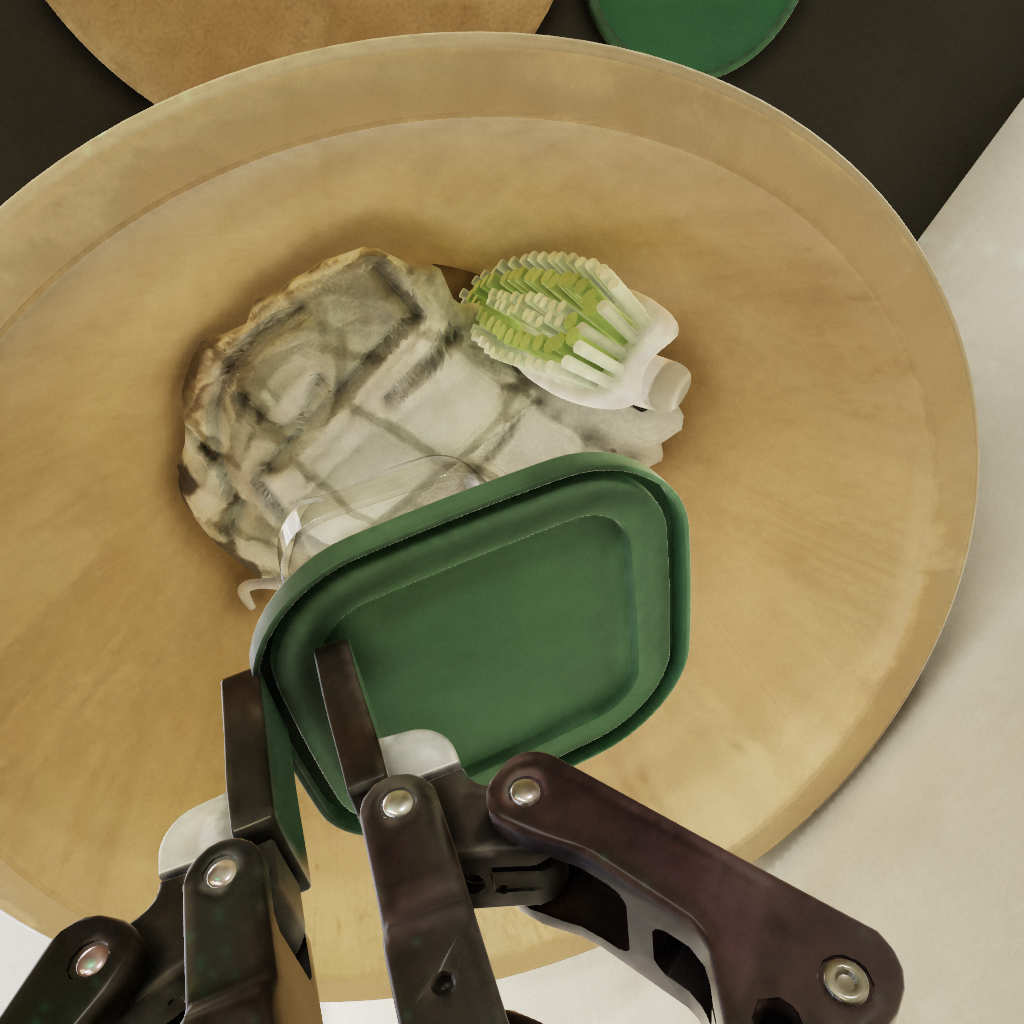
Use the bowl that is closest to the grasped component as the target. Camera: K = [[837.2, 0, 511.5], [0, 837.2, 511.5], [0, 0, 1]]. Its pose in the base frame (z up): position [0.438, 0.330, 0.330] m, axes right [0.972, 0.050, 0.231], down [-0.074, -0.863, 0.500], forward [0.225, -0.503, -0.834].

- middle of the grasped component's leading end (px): (490, 653)
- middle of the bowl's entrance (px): (490, 655)
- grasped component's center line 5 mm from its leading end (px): (499, 669)
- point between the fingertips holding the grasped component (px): (298, 692)
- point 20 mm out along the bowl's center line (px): (506, 704)
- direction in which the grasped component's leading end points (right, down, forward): [-0.39, -0.57, 0.72]
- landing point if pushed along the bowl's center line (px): (461, 563)

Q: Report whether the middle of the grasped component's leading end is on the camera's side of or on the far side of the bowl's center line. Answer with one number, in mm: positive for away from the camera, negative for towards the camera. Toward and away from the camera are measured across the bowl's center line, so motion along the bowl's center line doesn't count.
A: -34

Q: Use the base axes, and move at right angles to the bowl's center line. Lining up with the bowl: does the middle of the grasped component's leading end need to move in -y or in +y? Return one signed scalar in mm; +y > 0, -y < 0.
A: -32

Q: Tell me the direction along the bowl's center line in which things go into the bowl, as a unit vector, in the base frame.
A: [0.00, 0.00, -1.00]

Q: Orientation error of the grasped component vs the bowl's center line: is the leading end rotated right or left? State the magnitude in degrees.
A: 8° left

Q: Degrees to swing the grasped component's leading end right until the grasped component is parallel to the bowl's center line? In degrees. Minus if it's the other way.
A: 8

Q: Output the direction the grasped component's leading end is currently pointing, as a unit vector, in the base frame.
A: [-0.17, 0.11, -0.98]

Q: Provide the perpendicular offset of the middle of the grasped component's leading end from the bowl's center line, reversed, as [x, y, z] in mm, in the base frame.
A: [9.1, -32.5, 0.0]

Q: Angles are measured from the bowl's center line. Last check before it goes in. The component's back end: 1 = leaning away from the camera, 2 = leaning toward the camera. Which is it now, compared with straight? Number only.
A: 1

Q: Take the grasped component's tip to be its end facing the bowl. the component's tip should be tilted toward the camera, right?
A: no

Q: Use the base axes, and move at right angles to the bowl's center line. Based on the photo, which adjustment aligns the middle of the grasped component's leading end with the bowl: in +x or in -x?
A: +x
